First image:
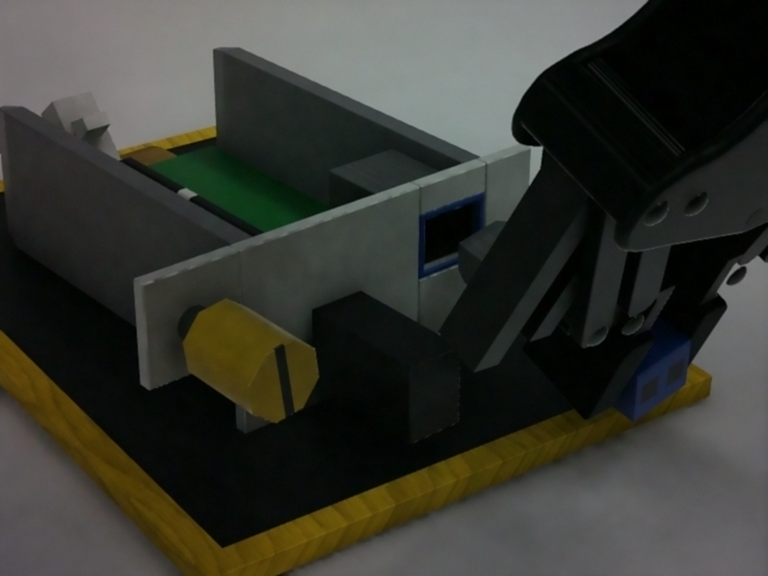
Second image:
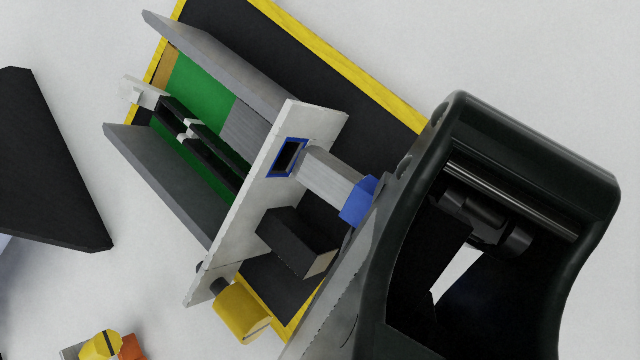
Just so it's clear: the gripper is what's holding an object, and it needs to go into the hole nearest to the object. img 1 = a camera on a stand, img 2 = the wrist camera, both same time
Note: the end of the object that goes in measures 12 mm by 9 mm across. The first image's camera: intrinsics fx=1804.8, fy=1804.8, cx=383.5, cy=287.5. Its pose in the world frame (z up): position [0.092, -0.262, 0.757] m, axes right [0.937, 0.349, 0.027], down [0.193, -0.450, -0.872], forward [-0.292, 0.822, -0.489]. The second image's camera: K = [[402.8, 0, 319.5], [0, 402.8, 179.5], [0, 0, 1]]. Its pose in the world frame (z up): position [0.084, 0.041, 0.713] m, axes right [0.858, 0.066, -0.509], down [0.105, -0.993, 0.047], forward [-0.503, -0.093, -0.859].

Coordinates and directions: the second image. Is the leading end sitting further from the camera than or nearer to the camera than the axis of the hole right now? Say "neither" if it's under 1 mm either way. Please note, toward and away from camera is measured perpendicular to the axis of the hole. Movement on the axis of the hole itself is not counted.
neither
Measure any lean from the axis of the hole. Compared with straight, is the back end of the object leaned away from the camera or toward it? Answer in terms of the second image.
Away from the camera
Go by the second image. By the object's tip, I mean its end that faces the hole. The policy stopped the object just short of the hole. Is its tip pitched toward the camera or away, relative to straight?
Its tip is pitched toward the camera.
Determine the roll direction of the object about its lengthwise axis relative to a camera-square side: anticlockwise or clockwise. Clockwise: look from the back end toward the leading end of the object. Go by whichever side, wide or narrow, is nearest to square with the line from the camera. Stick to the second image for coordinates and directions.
Anticlockwise
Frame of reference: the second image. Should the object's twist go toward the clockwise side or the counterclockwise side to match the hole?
clockwise
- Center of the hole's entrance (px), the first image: [452, 235]
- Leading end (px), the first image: [476, 244]
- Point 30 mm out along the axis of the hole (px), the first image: [562, 291]
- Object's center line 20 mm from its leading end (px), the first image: [548, 297]
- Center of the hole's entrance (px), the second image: [287, 158]
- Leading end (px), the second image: [300, 158]
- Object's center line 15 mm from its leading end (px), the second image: [334, 181]
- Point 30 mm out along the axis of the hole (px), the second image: [348, 209]
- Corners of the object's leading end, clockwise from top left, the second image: [300, 148], [312, 142], [301, 167], [289, 173]
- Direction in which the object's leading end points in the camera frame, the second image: [-0.79, -0.55, 0.26]
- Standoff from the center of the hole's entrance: 4 mm
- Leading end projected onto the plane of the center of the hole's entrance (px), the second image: [293, 152]
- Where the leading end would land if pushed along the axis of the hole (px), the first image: [462, 237]
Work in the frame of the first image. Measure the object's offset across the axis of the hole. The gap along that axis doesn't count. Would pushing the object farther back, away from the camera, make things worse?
Yes
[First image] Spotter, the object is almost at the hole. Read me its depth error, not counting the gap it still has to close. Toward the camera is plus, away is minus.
-3 mm
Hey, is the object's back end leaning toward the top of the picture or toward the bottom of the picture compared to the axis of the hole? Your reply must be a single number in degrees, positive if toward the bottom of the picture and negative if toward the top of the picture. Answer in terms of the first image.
8
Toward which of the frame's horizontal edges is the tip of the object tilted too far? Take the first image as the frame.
Toward the top edge
